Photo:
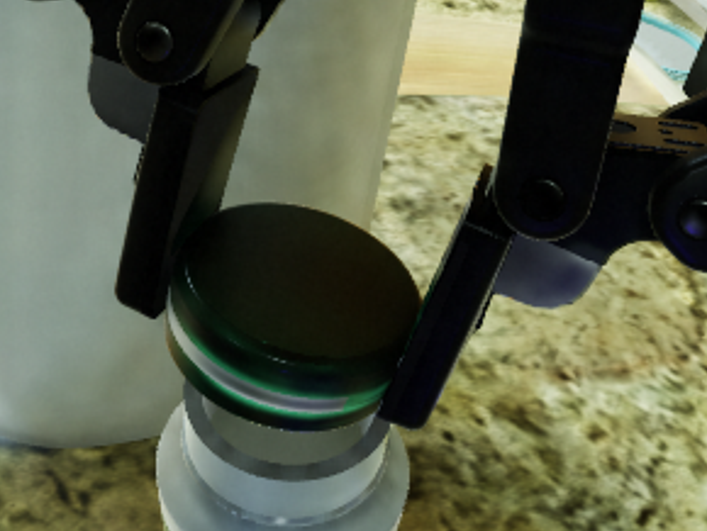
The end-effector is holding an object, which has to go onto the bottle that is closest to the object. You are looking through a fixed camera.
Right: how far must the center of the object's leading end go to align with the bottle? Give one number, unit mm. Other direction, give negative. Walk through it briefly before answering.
Bottom at (283, 338), bottle at (289, 391)
Gap along the axis ≈ 13.6 mm
Pushed straight on, it lands at (279, 390)
Its miss has a component of 10.4 px left
Scale that way ≈ 5.67 px/mm
Offset = 10.4 / 5.67 = 1.8 mm
Final answer: 1.8

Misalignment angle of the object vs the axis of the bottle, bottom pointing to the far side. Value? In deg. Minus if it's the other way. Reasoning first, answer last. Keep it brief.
If it were straight, the object would be seen about 43° from end-on
It's seen about 48° from end-on
Its top leans 48 - 43 = 5° to the far side, so its bottom points to the near side
Final answer: -5

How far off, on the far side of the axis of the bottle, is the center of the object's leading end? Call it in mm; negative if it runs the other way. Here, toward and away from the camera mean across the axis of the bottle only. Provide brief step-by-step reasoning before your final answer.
Bottom at (283, 338), bottle at (289, 391)
Gap along the axis ≈ 13.6 mm
Pushed straight on, it lands at (279, 390)
Its miss has a component of 0.5 px to the near side
Scale that way ≈ 4.41 px/mm
Offset = 0.5 / 4.41 = 0.1 mm
Final answer: -0.1
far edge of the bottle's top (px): (296, 315)
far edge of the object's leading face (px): (290, 264)
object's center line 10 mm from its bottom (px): (298, 292)
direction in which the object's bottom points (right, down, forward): [-0.36, 0.71, 0.61]
